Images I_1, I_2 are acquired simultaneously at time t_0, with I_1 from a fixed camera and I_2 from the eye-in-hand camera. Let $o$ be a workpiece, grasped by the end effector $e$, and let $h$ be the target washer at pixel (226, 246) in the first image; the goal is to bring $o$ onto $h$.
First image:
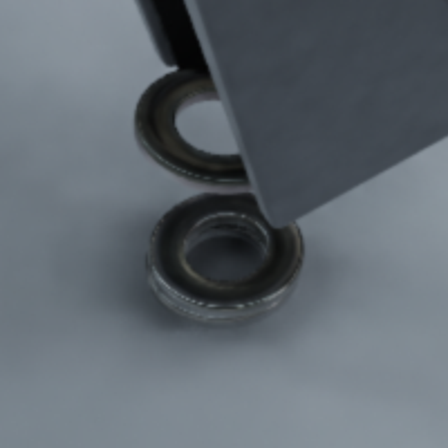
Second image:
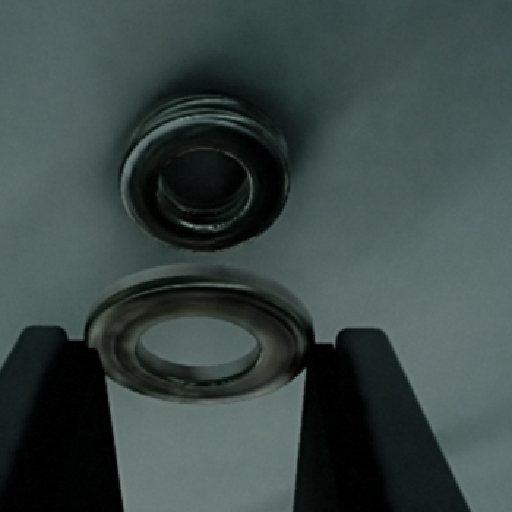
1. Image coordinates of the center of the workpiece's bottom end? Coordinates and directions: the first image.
(218, 133)
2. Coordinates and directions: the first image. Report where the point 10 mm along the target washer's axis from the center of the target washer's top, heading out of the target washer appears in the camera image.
(224, 196)
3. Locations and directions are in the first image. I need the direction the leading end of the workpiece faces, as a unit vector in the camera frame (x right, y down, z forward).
[-0.22, 0.65, 0.72]
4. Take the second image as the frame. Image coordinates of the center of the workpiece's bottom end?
(198, 334)
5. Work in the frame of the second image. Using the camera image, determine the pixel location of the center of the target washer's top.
(203, 190)
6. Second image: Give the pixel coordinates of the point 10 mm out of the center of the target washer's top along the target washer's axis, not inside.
(204, 247)
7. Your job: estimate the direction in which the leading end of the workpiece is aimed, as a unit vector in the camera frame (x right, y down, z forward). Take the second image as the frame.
[0.06, -0.79, 0.61]
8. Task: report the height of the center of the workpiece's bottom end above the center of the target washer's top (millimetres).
22.3 mm
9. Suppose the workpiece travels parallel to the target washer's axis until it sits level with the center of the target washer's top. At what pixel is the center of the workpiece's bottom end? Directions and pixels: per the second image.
(199, 186)
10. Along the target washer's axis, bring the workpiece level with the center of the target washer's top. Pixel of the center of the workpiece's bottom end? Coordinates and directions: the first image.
(223, 251)
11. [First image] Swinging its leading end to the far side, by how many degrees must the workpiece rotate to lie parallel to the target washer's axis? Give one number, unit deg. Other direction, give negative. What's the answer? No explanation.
2
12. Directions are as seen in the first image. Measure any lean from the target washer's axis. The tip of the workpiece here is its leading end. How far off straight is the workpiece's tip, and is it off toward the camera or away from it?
2°, toward the camera
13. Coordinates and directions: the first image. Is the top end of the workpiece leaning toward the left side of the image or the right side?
Right side
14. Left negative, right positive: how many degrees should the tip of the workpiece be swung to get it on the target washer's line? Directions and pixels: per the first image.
7°
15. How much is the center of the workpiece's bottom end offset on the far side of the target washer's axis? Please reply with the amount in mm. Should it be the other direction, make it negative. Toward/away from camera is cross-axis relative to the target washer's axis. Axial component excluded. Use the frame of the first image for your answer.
-0.8
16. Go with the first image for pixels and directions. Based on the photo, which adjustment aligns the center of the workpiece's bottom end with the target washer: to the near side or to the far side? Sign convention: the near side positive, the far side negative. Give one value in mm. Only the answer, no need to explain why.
-0.8
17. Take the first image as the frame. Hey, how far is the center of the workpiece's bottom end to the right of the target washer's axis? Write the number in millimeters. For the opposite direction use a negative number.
-0.4
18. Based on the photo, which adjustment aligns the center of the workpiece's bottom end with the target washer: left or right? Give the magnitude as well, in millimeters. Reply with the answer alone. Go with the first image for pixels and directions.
right, 0.4 mm
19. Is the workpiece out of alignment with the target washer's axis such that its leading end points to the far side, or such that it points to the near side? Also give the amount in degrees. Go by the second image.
near side, 7°
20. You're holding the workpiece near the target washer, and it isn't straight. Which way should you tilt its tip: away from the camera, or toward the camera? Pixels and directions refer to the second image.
away
